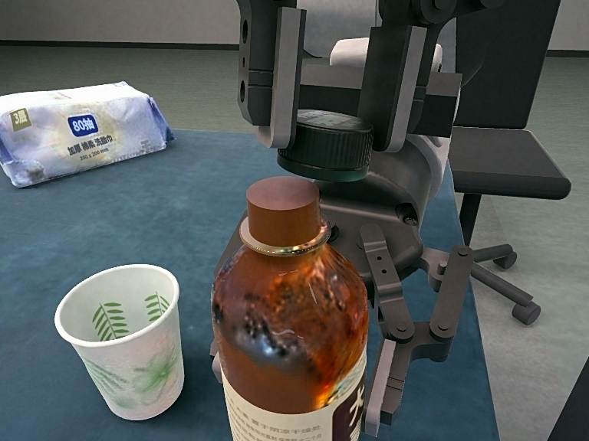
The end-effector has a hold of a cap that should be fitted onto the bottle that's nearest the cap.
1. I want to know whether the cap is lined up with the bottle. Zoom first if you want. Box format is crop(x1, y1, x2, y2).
crop(180, 60, 470, 350)
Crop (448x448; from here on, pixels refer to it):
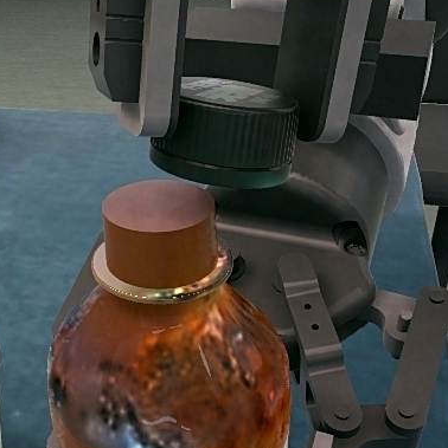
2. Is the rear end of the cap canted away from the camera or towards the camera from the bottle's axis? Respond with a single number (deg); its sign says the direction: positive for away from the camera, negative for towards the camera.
6.6
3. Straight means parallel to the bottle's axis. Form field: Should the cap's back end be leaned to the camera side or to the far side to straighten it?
The back end should be leaned 6.6° to the camera side.
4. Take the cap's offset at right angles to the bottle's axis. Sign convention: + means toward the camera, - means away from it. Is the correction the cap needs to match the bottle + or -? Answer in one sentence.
The correction is +.
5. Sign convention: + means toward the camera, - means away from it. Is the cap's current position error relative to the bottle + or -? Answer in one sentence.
The error is -.
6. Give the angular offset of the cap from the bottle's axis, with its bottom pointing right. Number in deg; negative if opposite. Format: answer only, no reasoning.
-7.8
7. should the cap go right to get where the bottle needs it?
no
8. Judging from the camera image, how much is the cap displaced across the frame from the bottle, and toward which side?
13.3 mm toward the right
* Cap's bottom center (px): (218, 164)
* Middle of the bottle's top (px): (158, 203)
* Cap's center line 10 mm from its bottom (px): (225, 119)
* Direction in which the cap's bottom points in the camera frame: [-0.12, 0.90, 0.41]
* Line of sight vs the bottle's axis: 62.7 degrees
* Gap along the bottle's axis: 8.3 mm
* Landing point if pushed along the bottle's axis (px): (218, 198)
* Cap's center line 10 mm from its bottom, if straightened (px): (219, 120)
